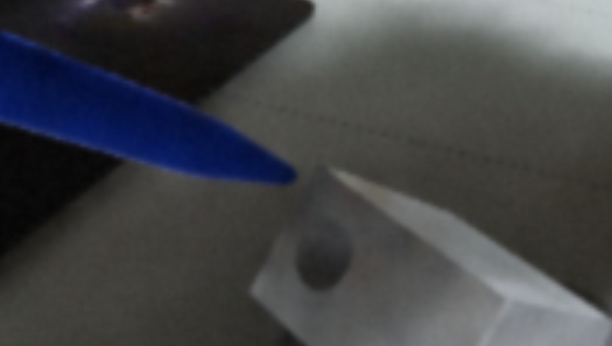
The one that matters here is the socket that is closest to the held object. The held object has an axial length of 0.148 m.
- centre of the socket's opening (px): [322, 254]
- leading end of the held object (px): [294, 177]
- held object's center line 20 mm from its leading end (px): [134, 121]
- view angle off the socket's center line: 42°
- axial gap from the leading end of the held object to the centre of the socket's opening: 0.0051 m
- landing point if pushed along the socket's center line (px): [325, 187]

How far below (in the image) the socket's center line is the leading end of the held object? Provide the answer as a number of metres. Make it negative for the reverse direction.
-0.0074

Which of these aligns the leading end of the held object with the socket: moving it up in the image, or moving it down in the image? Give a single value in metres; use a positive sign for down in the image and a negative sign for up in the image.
0.0074
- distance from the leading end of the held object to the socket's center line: 0.0078 m
